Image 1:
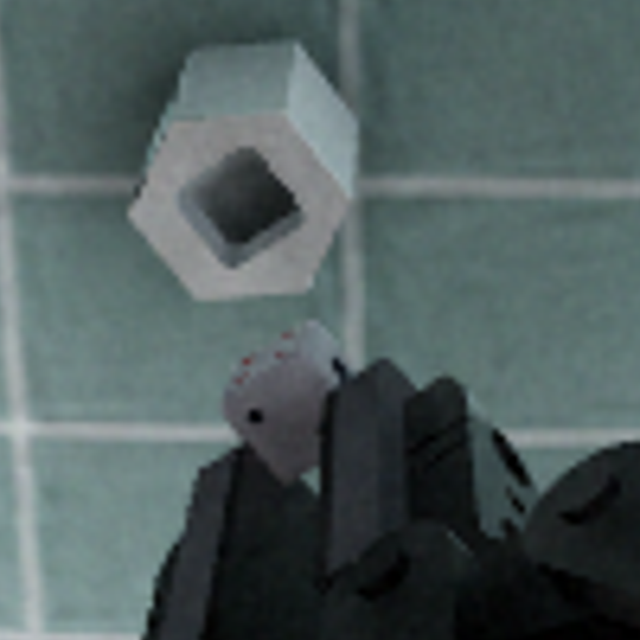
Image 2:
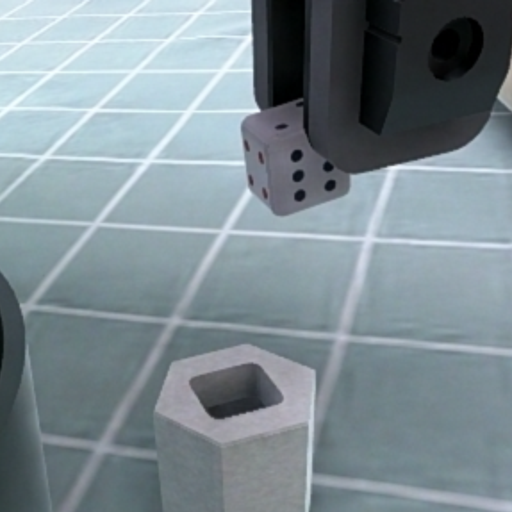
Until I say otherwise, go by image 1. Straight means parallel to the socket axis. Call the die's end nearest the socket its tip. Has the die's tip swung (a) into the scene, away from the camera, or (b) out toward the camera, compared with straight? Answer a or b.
a
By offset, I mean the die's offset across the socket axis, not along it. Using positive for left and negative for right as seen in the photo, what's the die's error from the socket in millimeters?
-9.4 mm
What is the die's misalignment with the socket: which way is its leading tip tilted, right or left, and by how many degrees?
Right, 4 degrees
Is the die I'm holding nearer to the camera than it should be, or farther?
It's farther than it should be.
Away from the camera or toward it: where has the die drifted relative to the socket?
Away from it
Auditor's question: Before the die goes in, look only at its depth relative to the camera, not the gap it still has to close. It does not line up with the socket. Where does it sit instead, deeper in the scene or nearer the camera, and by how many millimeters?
Deeper in the scene, 6.2 mm
